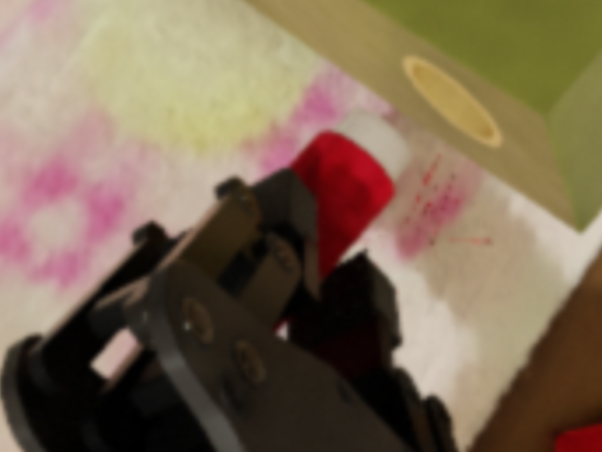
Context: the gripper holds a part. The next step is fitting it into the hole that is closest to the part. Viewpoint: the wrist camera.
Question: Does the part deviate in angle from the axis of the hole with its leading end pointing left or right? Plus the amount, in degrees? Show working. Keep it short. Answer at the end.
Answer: Leading end at (382, 135)
10 mm back along its center line: (347, 174)
If it were straight, that would be at (345, 174)
The difference has a component of 1.7 px right
At about 5.53 px/mm, that's 1.7 / 5.53 = 0.3 mm
Its tail end leans asin(0.3 / 10) = 2° that way, so its leading end points left
Answer: left, 2°
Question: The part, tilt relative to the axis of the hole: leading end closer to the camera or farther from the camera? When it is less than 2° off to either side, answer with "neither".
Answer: farther
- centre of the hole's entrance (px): (452, 102)
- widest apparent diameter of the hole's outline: 107 px
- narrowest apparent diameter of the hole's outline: 28 px
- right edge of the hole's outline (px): (491, 137)
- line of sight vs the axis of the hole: 75°
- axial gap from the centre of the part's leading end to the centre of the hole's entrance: 10.5 mm
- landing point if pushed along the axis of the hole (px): (419, 94)
